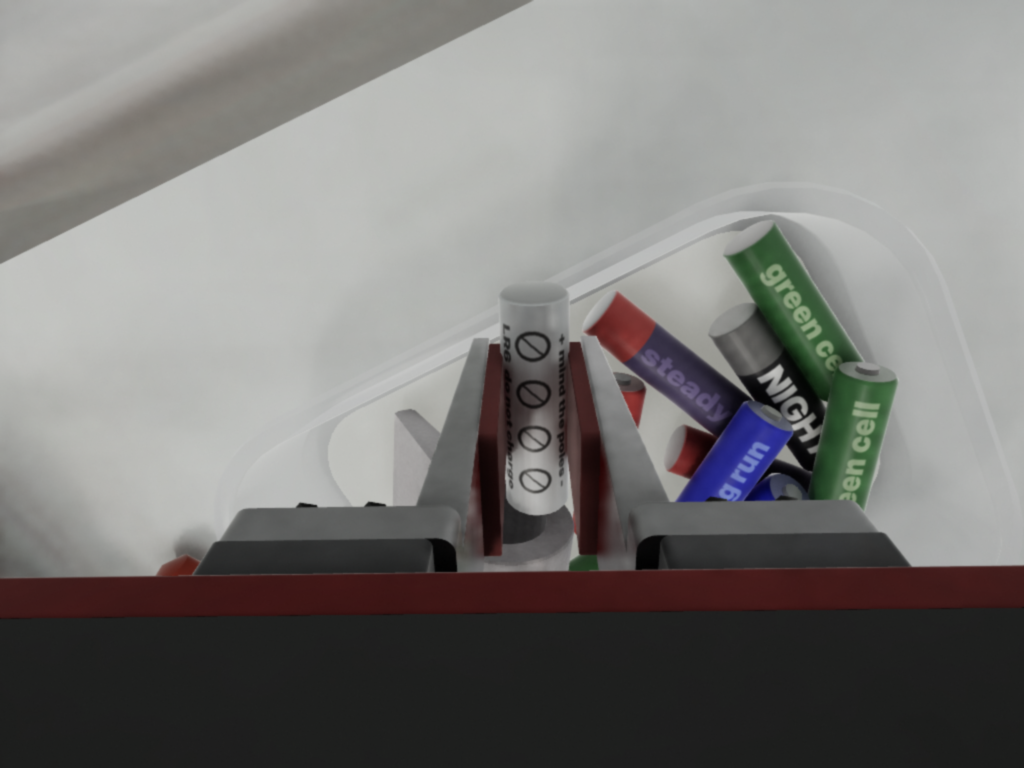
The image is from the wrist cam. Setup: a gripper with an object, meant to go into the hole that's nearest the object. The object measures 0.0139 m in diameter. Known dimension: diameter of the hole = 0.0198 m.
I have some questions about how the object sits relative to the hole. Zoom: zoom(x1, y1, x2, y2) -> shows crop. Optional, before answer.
zoom(400, 260, 750, 610)
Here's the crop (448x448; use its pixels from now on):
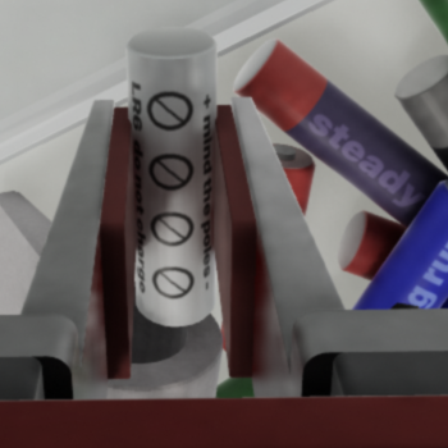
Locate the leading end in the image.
[175, 311]
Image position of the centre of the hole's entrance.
[133, 328]
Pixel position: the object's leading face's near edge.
[174, 333]
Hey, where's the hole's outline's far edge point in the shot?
[137, 298]
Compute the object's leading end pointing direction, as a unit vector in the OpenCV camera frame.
[0.03, 0.90, 0.44]
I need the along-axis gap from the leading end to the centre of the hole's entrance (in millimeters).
4.5 mm
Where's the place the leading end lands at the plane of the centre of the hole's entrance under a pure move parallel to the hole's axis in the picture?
[173, 332]
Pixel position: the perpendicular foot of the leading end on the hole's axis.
[135, 307]
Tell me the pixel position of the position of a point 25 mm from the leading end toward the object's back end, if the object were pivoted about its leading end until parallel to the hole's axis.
[191, 184]
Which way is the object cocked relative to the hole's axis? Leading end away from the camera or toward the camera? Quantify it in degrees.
away, 2°
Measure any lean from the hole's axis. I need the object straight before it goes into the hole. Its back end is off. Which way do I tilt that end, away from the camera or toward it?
Away from the camera.
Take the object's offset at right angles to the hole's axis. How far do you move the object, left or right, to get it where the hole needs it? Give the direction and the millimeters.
7.2 mm left
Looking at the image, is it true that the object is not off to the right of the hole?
No
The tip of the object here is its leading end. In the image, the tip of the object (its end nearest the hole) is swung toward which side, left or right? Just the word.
right
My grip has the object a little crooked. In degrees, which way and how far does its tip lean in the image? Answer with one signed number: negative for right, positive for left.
-7°
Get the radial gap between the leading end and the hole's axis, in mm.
7.2 mm
